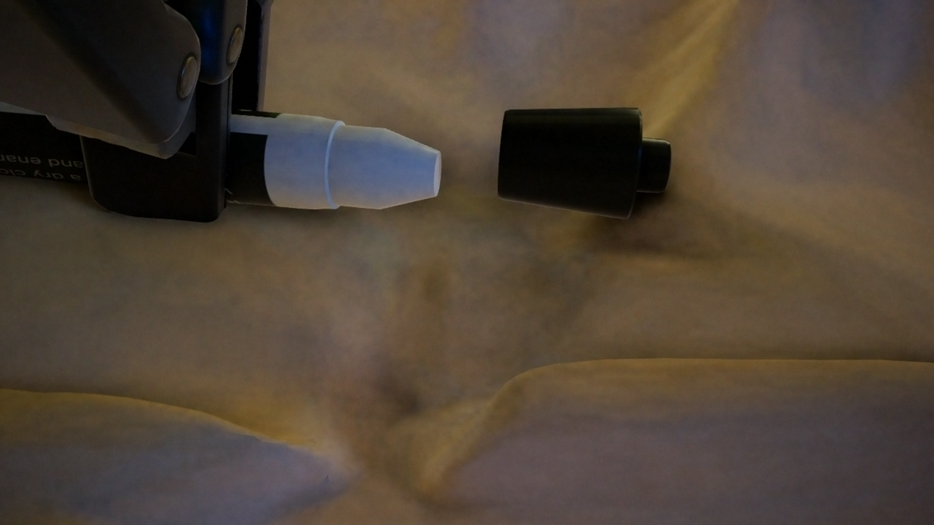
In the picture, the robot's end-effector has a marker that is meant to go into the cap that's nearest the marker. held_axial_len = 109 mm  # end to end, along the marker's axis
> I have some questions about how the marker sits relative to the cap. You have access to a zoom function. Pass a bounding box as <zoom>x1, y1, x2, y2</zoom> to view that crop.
<zoom>120, 0, 520, 400</zoom>
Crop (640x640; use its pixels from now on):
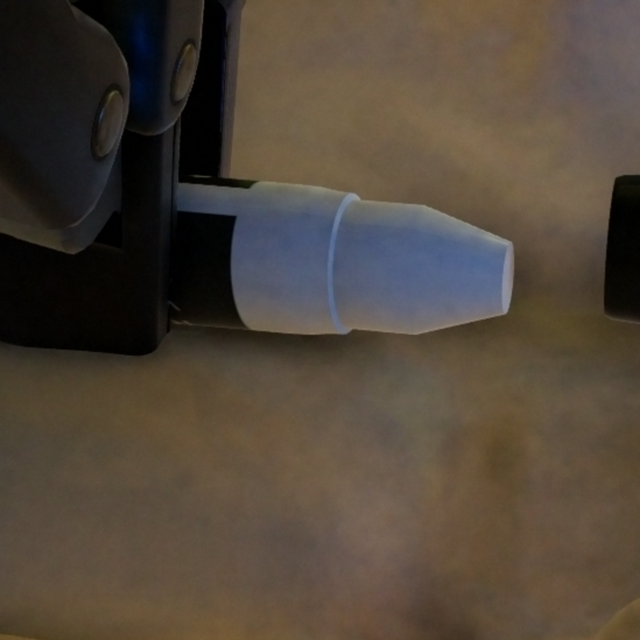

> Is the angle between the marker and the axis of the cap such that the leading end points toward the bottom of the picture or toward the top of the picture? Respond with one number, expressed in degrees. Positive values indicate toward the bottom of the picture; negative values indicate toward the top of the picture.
1

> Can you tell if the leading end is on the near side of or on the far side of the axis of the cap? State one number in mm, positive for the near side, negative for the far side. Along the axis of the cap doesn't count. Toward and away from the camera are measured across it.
2
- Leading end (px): (508, 278)
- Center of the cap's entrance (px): (611, 247)
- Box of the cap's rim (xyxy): [604, 181, 617, 312]
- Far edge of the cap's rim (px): (615, 248)
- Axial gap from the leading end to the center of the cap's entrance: 11 mm
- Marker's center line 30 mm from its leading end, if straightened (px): (248, 258)
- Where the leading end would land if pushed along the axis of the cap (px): (606, 285)
